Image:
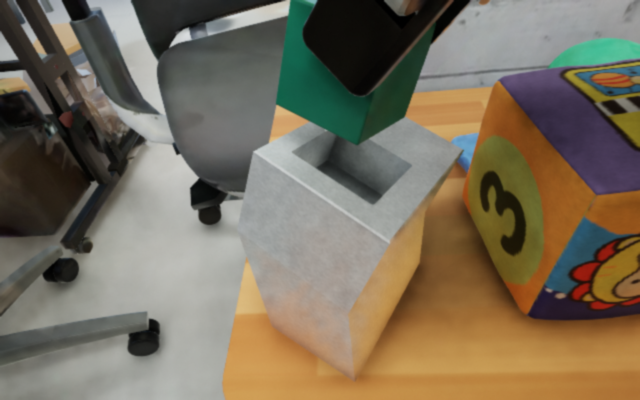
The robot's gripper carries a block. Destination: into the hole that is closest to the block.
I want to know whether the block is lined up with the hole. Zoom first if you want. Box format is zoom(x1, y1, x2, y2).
zoom(220, 0, 550, 330)
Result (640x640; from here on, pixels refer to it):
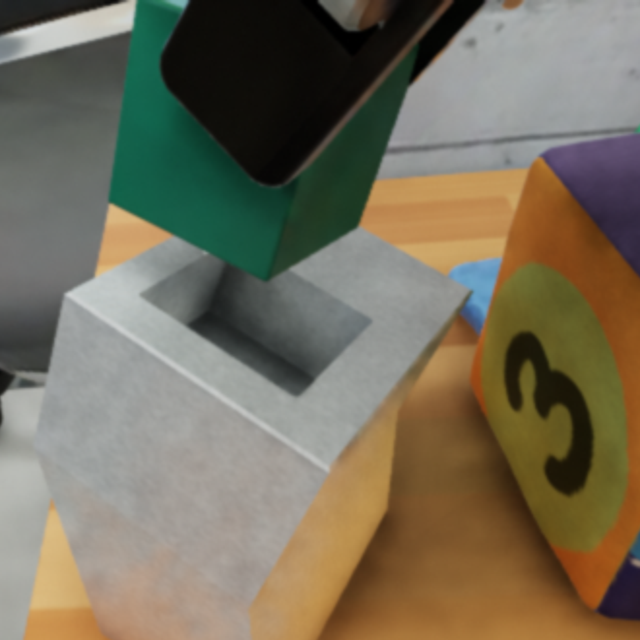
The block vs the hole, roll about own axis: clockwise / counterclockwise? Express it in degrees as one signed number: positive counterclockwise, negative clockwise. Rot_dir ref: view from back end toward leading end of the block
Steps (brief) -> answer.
Across its leading end, its midline runs from [165, 181] to [316, 254]
Matched to the hole, that would run from [162, 182] to [318, 253]
So it's rolled about 3° clockwise
So: -3
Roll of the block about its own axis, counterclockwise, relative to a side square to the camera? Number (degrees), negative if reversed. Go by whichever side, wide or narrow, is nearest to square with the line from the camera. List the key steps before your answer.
Across its leading end, its midline runs from [165, 181] to [316, 254]
Square to the camera, that would run from [147, 194] to [327, 238]
So it's rolled about 28° clockwise
So: -28
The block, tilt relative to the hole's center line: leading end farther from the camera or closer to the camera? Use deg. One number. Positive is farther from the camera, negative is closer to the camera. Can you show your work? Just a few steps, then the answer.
If it were straight, the block would be seen about 63° from end-on
It's seen about 66° from end-on
Its back end leans 66 - 63 = 3° farther from the camera, so its leading end points closer to the camera
So: -3
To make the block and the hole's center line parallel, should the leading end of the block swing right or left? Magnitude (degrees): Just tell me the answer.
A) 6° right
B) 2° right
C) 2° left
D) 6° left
D
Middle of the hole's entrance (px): [262, 308]
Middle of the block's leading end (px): [237, 216]
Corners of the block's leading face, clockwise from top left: [105, 202], [216, 163], [358, 229], [266, 285]
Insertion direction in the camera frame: [-0.27, 0.72, 0.64]
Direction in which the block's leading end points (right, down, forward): [-0.19, 0.78, 0.60]
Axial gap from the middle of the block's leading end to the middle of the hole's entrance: 13.9 mm
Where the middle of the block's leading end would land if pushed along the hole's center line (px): [212, 287]
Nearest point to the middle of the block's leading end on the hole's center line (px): [291, 238]
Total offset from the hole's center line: 9.1 mm
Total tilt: 7°
